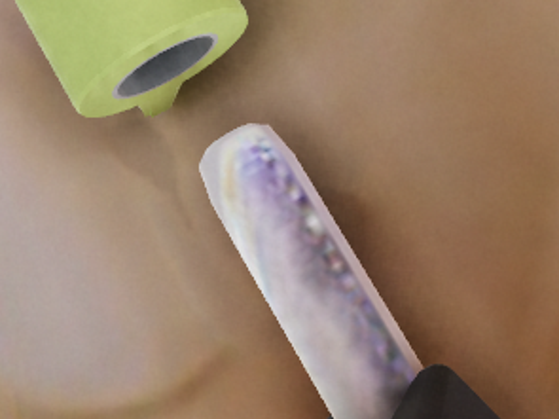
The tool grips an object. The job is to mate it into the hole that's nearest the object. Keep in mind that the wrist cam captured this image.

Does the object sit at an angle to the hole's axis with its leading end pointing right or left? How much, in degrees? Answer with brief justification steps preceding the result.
Leading end at (229, 138)
30 mm back along its center line: (360, 361)
If it were straight, that would be at (360, 358)
The difference has a component of 1.7 px left
At about 8.71 px/mm, that's 1.7 / 8.71 = 0.2 mm
Its tail end leans asin(0.2 / 30) = 0° that way
Answer: 0°

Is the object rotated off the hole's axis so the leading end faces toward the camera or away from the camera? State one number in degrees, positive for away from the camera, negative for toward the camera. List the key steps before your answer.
If it were straight, the object would be seen about 82° from end-on
It's seen about 78° from end-on
Its tail end leans 82 - 78 = 4° toward the camera, so its leading end points away from the camera
Answer: 4

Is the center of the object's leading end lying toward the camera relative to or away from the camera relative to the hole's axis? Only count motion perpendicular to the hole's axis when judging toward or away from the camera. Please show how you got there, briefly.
Leading end at (229, 138), hole at (166, 67)
Gap along the axis ≈ 11.1 mm
Pushed straight in, it lands at (184, 62)
Its miss has a component of 5.7 px away from the camera
Scale that way ≈ 2.02 px/mm
Offset = 5.7 / 2.02 = 2.8 mm
Answer: away

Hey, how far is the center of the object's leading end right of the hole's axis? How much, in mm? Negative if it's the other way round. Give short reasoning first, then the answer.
Leading end at (229, 138), hole at (166, 67)
Gap along the axis ≈ 11.1 mm
Pushed straight in, it lands at (184, 62)
Its miss has a component of 18.0 px right
Scale that way ≈ 8.13 px/mm
Offset = 18.0 / 8.13 = 2.2 mm
Answer: 2.2

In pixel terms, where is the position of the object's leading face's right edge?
(264, 117)

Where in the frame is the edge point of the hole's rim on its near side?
(158, 54)

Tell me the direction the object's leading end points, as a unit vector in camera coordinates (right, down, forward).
[-0.51, -0.83, 0.24]

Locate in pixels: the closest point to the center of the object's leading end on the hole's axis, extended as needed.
(212, 145)

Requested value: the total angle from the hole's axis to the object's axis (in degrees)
4°
